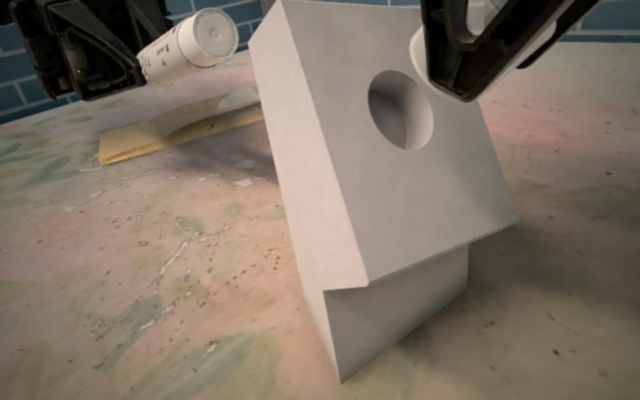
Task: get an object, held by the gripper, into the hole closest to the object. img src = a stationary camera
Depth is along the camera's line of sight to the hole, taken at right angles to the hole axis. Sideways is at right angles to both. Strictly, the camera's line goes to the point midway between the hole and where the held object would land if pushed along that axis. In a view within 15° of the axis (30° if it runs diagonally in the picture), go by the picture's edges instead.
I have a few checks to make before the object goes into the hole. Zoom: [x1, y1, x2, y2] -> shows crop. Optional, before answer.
[260, 0, 520, 260]
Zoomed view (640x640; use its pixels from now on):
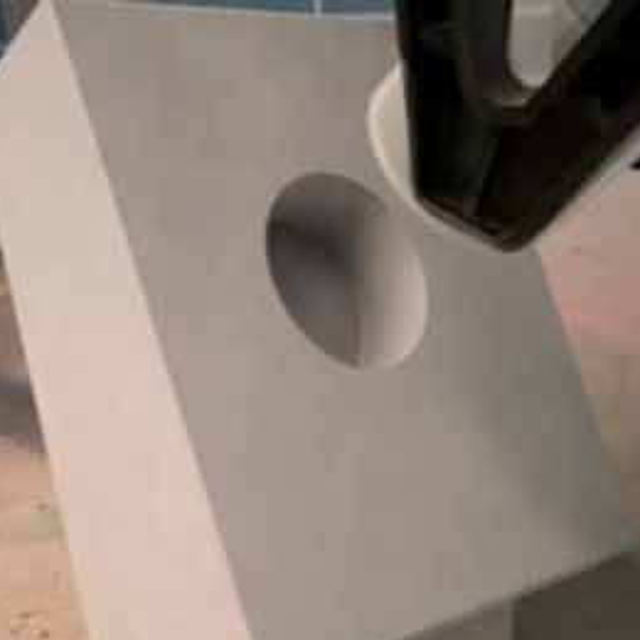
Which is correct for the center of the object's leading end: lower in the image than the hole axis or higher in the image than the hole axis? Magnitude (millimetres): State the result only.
3.8 mm higher
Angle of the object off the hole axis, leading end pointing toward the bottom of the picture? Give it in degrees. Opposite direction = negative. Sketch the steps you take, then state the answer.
Leading end at [461, 163]
10 mm back along its center line: [521, 101]
If it were straight, that would be at [532, 117]
The difference has a component of 19.0 px toward the top of the picture
At about 9.46 px/mm, that's 19.0 / 9.46 = 2.0 mm
Its rear end leans asin(2.0 / 10) = 12° that way, so its leading end points toward the bottom of the picture
Final answer: 12
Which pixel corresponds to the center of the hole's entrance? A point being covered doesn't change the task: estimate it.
[350, 269]
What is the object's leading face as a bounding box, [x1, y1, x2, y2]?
[366, 74, 550, 257]
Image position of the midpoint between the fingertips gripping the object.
[538, 173]
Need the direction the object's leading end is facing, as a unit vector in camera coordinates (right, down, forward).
[-0.39, 0.39, 0.83]
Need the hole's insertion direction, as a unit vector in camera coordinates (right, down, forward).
[-0.51, 0.23, 0.83]
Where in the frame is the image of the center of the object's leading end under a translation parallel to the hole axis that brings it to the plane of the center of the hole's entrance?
[324, 252]
